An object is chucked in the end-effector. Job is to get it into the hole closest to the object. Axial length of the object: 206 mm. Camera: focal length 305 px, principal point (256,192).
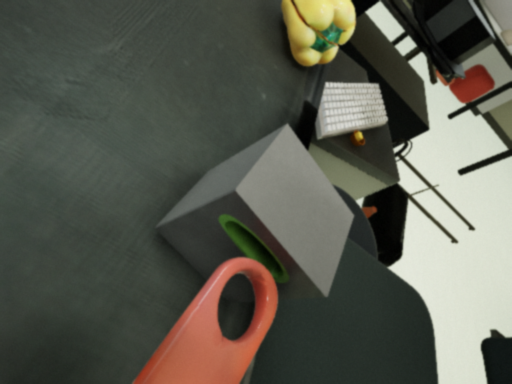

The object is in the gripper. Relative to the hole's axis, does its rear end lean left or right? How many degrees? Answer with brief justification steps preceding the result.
Leading end at (261,268)
30 mm back along its center line: (209,359)
If it were straight, that would be at (211,361)
The difference has a component of 2.9 px left
At about 4.03 px/mm, that's 2.9 / 4.03 = 0.7 mm
Its rear end leans asin(0.7 / 30) = 1° that way, so its leading end points right
Final answer: 1° left
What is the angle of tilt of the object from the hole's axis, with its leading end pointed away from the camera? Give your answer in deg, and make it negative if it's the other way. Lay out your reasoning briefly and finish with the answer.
If it were straight, the object would be seen about 60° from end-on
It's seen about 59° from end-on
Its rear end leans 60 - 59 = 1° towards the camera, so its leading end points away from the camera
Final answer: +1
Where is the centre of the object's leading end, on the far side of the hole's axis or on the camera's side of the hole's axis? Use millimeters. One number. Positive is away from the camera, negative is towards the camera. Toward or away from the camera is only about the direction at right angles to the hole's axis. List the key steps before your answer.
Leading end at (261,268), hole at (255,250)
Gap along the axis ≈ 3.3 mm
Pushed straight in, it lands at (265,260)
Its miss has a component of 3.7 px away from the camera
Scale that way ≈ 1.69 px/mm
Offset = 3.7 / 1.69 = 2.2 mm
Final answer: +2.2
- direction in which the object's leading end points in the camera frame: [0.45, -0.59, 0.67]
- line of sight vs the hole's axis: 57°
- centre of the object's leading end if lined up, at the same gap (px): (250,257)
